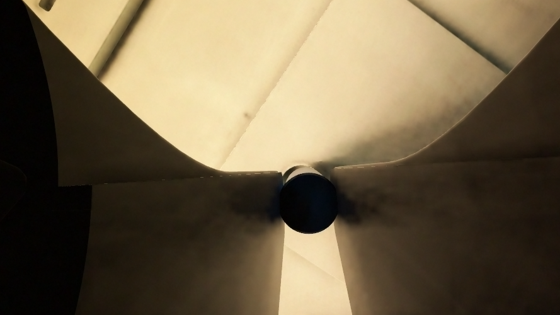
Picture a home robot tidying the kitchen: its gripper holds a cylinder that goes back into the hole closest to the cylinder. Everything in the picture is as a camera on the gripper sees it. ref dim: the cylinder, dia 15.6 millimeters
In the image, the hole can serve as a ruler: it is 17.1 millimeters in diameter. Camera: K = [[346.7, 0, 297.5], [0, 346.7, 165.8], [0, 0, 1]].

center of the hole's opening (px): [301, 186]
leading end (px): [305, 187]
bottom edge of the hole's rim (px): [301, 207]
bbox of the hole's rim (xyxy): [280, 165, 322, 207]
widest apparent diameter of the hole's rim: 43 px
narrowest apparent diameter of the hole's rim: 42 px
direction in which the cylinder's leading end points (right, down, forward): [0.00, -0.03, 1.00]
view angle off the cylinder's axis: 5°
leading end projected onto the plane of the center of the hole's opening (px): [305, 185]
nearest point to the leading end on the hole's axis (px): [301, 187]

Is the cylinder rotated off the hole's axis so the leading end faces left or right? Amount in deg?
right, 1°

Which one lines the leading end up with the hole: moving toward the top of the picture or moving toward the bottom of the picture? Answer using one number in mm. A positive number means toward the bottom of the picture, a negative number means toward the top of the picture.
0.3

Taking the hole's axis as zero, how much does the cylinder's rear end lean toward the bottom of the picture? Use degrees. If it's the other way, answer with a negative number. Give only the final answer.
-6

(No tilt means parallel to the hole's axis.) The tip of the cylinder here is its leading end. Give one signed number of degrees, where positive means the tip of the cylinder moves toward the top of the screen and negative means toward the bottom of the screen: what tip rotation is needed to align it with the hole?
6
